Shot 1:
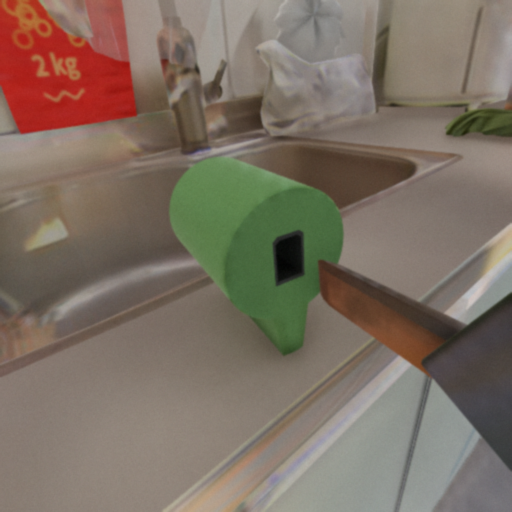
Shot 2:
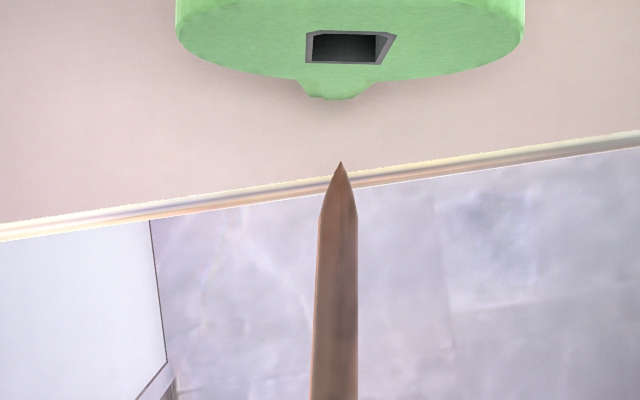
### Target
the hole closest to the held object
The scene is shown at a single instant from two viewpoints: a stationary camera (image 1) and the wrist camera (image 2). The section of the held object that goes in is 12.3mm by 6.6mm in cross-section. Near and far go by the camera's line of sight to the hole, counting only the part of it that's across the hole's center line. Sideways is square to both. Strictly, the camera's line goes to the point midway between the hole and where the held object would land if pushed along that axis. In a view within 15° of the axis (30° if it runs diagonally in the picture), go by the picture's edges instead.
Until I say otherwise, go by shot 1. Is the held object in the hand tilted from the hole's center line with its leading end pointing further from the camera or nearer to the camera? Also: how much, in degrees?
further, 5°
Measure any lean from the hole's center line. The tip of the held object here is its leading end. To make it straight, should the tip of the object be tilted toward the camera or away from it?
The tip should be tilted 5° toward the camera.
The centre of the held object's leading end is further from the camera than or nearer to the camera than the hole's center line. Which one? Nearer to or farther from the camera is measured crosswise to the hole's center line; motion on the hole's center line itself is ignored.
nearer
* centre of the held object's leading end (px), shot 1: (318, 275)
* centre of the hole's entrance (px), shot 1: (289, 258)
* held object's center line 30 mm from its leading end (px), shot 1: (397, 321)
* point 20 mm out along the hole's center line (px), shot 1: (325, 283)
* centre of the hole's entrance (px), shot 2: (347, 49)
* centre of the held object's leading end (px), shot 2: (338, 166)
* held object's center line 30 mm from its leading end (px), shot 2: (333, 369)
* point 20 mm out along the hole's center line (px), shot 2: (345, 178)
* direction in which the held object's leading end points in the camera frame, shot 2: [0.03, -0.99, 0.10]
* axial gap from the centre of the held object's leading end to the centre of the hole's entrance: 18 mm
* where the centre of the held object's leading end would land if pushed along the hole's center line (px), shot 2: (340, 44)
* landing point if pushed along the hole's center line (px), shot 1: (286, 252)
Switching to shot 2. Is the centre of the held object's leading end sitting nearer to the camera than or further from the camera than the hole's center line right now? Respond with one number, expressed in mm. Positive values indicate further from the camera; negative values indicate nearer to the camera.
-3
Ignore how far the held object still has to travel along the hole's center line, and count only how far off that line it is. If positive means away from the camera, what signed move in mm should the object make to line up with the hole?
+3 mm
